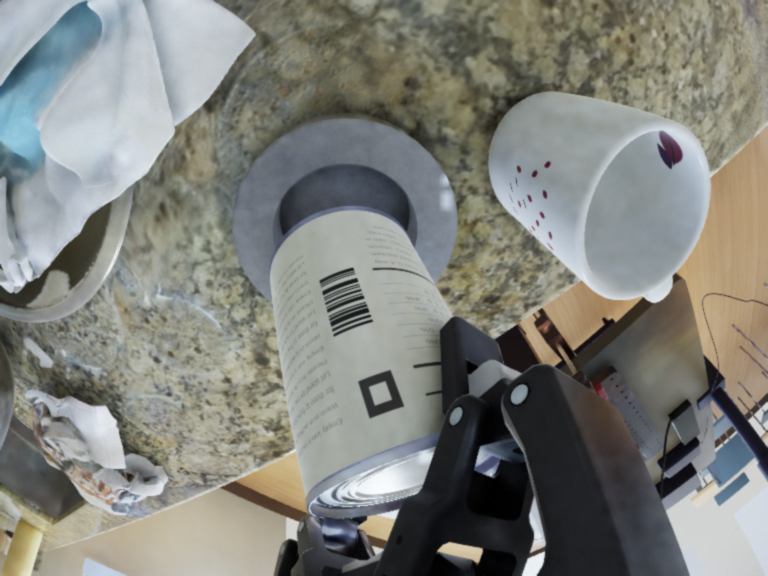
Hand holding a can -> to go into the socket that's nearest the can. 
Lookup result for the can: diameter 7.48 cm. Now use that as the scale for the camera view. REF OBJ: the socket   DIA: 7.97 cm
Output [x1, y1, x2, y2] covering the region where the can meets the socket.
[40, 80, 490, 530]
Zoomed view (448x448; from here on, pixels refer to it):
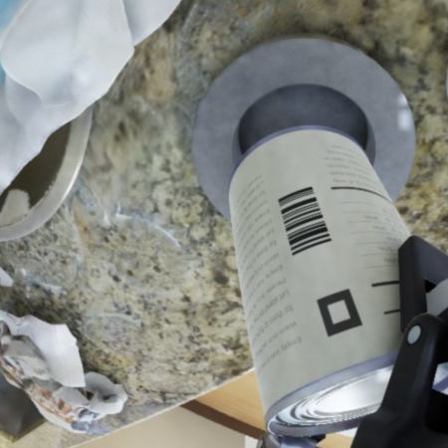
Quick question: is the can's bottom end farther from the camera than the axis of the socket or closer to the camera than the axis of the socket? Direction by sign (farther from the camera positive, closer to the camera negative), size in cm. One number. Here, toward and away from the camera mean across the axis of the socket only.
1.0
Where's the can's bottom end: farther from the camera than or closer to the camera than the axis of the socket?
farther
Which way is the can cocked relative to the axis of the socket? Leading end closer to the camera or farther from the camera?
closer
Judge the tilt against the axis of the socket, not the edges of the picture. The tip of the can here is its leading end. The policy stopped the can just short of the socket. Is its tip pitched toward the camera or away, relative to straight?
Its tip is pitched toward the camera.
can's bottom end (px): x=300, y=188
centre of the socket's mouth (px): x=303, y=154
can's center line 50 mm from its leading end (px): x=326, y=264
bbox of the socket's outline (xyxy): [232, 83, 375, 215]
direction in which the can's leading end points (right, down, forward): [-0.29, -0.68, 0.68]
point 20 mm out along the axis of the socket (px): x=304, y=170
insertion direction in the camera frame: [-0.11, -0.53, 0.84]
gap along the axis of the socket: 2.1 cm
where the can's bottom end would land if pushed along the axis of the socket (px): x=300, y=170
